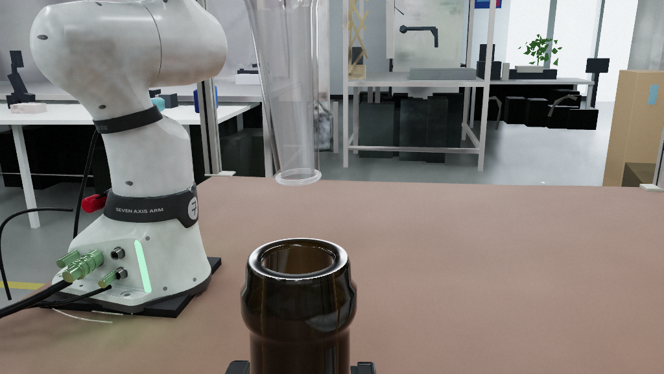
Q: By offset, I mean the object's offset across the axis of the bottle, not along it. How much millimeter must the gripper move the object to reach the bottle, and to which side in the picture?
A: 0.7 mm to the left
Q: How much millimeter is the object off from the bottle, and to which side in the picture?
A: 0.7 mm to the right
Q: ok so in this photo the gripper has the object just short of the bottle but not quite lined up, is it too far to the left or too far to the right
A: too far to the right
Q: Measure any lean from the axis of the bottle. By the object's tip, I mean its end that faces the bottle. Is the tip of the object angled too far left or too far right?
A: Too far right
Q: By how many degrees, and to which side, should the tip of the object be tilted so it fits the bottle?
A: 3.6° to the left
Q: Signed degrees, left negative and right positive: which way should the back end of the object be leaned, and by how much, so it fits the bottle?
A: +3.6°
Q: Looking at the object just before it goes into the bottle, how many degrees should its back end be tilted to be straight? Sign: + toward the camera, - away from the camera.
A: -1.7°
